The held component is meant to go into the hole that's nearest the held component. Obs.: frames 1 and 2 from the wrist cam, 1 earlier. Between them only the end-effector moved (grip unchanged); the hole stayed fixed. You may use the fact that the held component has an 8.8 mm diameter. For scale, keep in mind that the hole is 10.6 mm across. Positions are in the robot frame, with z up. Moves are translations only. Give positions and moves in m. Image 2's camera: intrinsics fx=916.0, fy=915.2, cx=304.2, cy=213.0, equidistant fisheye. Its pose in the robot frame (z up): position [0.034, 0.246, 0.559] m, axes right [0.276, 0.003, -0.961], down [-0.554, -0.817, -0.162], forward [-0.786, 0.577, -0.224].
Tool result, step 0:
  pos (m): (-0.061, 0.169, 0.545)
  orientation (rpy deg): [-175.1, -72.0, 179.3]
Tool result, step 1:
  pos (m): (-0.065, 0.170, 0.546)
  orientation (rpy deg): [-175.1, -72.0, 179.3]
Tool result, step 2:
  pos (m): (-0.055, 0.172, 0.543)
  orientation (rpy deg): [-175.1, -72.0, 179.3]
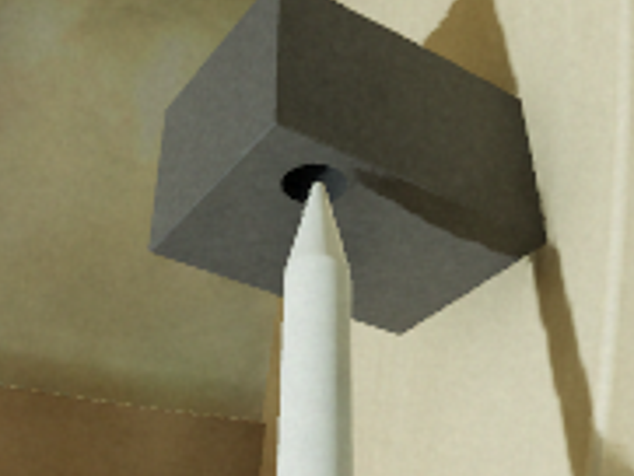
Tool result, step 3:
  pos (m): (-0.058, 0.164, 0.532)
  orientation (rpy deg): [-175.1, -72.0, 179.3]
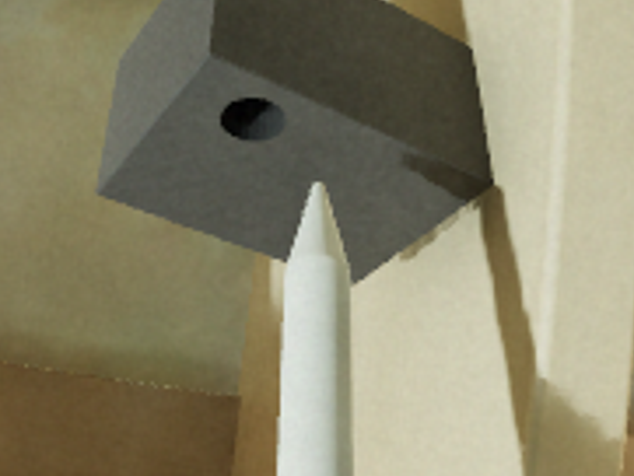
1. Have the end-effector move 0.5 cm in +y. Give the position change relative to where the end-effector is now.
(0.000, 0.005, 0.000)
